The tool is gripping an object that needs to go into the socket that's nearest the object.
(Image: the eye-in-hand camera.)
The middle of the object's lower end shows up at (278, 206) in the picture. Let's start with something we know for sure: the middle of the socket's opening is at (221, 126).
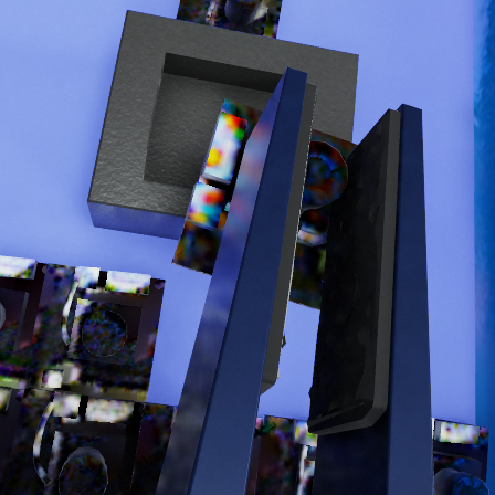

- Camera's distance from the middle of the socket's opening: 19.3 cm
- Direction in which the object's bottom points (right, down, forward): [-0.19, 0.23, 0.95]
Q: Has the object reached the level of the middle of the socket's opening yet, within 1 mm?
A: No
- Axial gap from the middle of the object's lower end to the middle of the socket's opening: 41.3 mm
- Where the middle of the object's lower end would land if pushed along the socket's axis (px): (246, 237)
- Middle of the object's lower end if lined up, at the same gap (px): (244, 69)
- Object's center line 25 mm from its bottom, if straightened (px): (308, 178)
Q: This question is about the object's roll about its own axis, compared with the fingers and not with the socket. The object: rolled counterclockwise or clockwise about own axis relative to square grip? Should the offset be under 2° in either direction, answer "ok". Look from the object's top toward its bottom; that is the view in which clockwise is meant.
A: Clockwise
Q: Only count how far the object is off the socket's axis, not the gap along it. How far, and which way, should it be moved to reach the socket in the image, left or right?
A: 7.5 mm left
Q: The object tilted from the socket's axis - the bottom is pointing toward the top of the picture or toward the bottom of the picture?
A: Up
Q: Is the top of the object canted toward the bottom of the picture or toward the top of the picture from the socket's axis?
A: Down
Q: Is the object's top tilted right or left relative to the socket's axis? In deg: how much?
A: Right, 2°
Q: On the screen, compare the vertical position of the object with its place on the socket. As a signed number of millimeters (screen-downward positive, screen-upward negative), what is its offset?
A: +32.7 mm
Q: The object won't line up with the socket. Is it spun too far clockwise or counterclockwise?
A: It's spun 8° too far clockwise.
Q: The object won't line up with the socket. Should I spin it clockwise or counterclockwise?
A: Spin it 8° counterclockwise.
